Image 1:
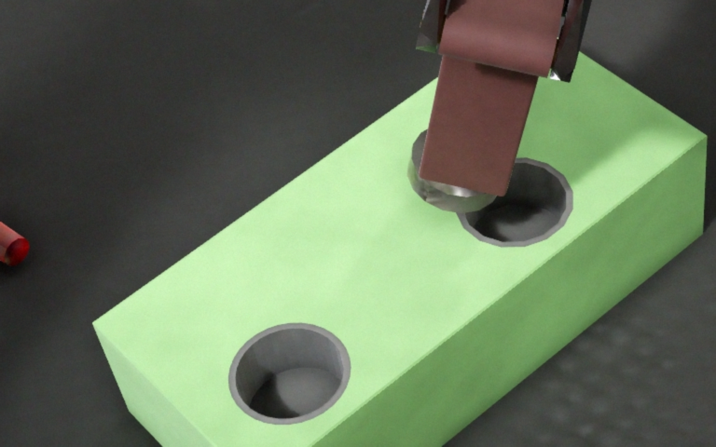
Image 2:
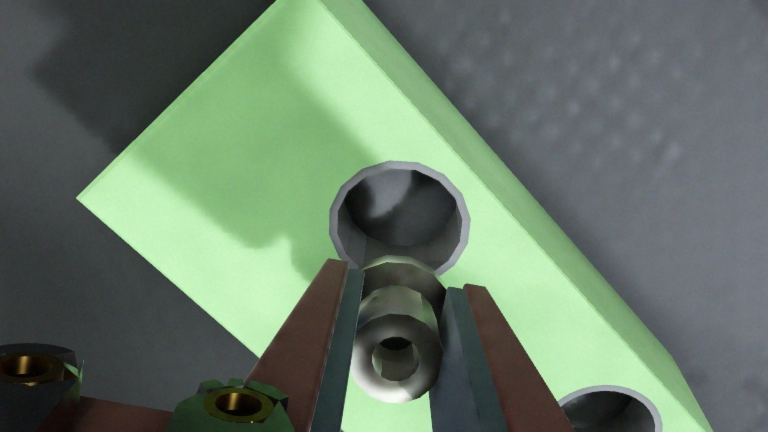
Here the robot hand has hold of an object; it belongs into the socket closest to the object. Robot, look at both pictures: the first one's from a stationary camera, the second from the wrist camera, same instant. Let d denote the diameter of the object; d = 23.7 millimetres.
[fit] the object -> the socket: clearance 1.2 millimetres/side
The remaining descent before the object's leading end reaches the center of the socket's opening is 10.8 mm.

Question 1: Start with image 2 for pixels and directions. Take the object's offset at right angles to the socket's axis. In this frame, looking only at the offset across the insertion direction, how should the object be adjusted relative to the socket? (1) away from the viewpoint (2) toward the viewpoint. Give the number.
2
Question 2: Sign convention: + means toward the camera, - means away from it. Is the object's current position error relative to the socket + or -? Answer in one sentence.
The error is -.
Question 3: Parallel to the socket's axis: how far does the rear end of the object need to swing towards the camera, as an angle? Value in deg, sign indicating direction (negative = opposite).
-16
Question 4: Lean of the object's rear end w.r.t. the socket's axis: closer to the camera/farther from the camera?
closer
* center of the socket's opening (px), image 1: (514, 201)
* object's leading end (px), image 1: (454, 175)
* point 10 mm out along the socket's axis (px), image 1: (511, 175)
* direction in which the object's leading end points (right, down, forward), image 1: [-0.15, 0.62, 0.77]
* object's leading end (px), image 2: (394, 311)
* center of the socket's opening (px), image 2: (399, 226)
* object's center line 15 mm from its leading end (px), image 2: (394, 335)
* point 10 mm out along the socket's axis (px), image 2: (398, 248)
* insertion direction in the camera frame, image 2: [0.04, -0.43, 0.90]
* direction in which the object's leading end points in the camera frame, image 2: [0.02, -0.16, 0.99]
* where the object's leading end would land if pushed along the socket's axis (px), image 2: (396, 284)
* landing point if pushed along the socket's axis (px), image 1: (457, 203)
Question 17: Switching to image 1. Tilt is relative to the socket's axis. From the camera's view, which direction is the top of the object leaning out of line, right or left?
Right
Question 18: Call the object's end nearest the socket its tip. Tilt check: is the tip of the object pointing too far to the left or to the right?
left
